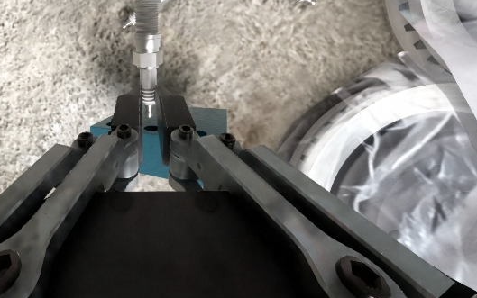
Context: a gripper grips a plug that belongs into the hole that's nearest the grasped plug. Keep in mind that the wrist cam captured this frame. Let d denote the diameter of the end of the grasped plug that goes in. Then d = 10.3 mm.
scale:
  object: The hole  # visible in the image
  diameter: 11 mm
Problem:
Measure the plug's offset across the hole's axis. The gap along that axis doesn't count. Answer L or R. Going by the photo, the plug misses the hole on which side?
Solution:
L
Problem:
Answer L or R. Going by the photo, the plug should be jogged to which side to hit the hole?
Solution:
R
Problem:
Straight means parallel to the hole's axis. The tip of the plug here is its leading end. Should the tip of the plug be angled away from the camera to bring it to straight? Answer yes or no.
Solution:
no
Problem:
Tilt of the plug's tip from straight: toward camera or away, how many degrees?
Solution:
Away, 13°
